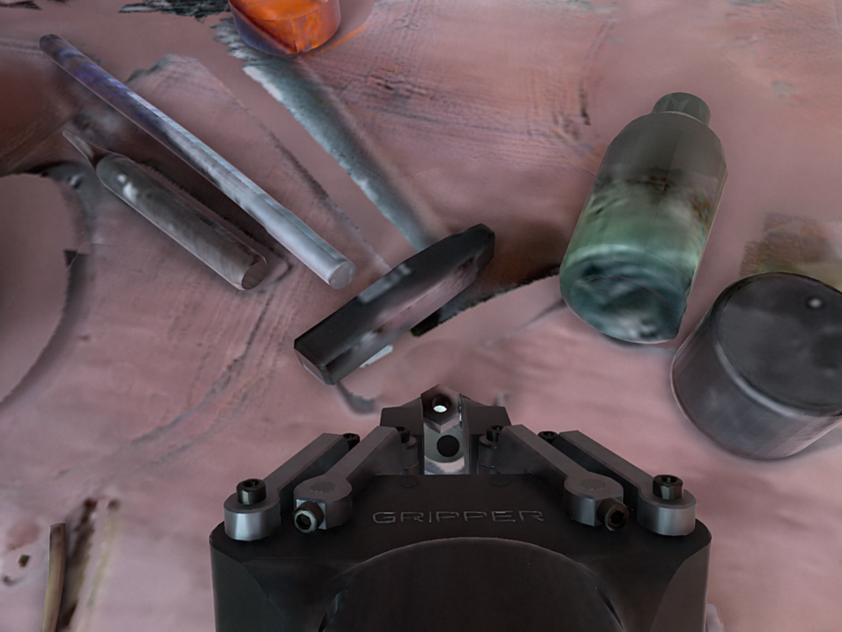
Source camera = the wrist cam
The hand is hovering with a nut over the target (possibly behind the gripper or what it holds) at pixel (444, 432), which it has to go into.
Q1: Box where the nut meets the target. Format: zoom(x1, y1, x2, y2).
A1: zoom(380, 380, 540, 540)
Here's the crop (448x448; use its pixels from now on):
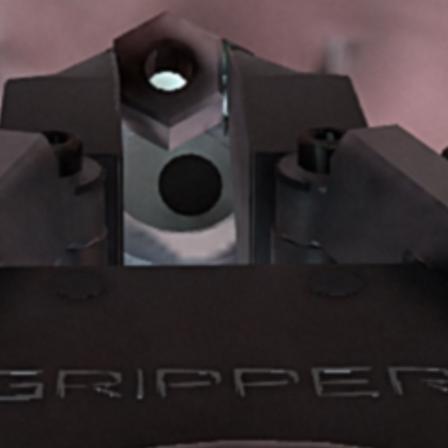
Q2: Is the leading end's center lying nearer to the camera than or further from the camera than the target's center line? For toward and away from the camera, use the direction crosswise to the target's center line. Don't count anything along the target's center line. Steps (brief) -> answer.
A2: Leading end at (166, 95), target at (179, 147)
Gap along the axis ≈ 27.3 mm
Pushed straight in, it lands at (164, 166)
Its miss has a component of 20.5 px nearer to the camera
Scale that way ≈ 6.64 px/mm
Offset = 20.5 / 6.64 = 3.1 mm
So: Nearer
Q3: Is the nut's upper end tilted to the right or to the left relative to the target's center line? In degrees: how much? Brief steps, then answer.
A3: Leading end at (166, 95)
10 mm back along its center line: (168, 65)
If it were straight, that would be at (168, 65)
The difference has a component of 0.5 px to the right
At about 7.95 px/mm, that's 0.5 / 7.95 = 0.1 mm
Its upper end leans asin(0.1 / 10) = 1° that way, so its leading end points to the left
So: 1° right
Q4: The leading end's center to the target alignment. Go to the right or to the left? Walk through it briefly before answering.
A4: Leading end at (166, 95), target at (179, 147)
Gap along the axis ≈ 27.3 mm
Pushed straight in, it lands at (164, 166)
Its miss has a component of 14.1 px to the left
Scale that way ≈ 6.94 px/mm
Offset = 14.1 / 6.94 = 2.0 mm
So: Right
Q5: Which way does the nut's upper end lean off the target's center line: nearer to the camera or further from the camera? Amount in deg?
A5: 0°
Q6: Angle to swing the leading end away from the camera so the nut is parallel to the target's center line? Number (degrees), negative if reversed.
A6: 0
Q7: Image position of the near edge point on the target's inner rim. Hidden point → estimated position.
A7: (175, 233)
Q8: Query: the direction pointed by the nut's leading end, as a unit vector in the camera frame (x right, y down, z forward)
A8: [0.01, 0.51, 0.86]
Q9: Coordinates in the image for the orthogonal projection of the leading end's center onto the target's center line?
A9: (183, 74)
